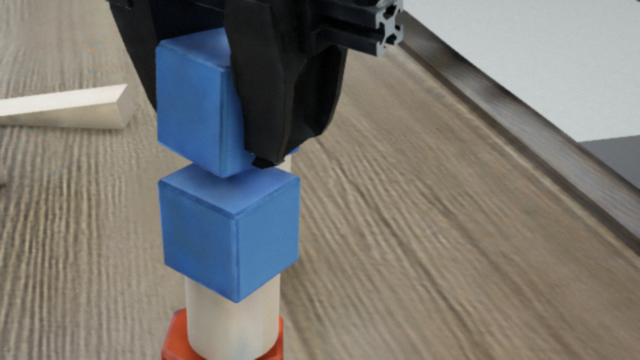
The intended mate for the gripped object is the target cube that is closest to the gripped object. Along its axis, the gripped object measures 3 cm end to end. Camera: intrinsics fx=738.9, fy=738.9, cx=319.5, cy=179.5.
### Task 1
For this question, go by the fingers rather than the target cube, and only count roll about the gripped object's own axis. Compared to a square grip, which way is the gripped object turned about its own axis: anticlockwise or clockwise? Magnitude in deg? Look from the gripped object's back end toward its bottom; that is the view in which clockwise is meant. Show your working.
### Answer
Across its bottom, its midline runs from (187, 161) to (266, 135)
Square in the fingers, that would run from (190, 163) to (262, 134)
So it's rolled about 5° clockwise
So: Clockwise, 5°
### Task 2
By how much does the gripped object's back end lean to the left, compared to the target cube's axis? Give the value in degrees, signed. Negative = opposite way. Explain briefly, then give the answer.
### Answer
Bottom at (228, 147)
20 mm back along its center line: (230, 80)
If it were straight, that would be at (226, 82)
The difference has a component of 3.7 px to the right
At about 3.72 px/mm, that's 3.7 / 3.72 = 1.0 mm
Its back end leans asin(1.0 / 20) = 3° that way, so its bottom points to the left
So: -3
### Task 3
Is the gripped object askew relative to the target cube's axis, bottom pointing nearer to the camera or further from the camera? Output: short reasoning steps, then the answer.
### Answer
Bottom at (228, 147)
20 mm back along its center line: (230, 80)
If it were straight, that would be at (226, 82)
The difference has a component of 1.2 px further from the camera
At about 1.39 px/mm, that's 1.2 / 1.39 = 0.9 mm
Its back end leans asin(0.9 / 20) = 3° that way, so its bottom points nearer to the camera
So: Nearer
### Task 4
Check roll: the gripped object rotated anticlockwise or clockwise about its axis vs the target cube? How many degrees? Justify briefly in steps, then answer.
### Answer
Across its bottom, its midline runs from (187, 161) to (266, 135)
Matched to the target cube, that would run from (191, 163) to (262, 134)
So it's rolled about 6° clockwise
So: Clockwise, 6°
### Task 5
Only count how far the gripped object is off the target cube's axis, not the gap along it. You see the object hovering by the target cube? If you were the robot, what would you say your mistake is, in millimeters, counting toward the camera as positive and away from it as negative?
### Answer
-7.9 mm
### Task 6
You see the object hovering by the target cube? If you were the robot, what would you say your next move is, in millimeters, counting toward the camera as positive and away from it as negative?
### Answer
+7.9 mm
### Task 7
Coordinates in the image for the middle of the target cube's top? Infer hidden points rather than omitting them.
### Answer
(229, 178)
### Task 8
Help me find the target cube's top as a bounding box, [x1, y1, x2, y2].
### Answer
[154, 145, 302, 217]
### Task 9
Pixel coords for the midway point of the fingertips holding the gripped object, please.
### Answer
(240, 126)
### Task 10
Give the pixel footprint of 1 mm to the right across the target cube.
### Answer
3.6
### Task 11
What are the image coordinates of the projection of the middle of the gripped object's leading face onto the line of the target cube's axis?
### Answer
(229, 161)
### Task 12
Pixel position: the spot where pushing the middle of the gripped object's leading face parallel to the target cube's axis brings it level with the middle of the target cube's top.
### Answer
(229, 164)
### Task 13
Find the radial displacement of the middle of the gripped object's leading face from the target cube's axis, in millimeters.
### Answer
7.9 mm
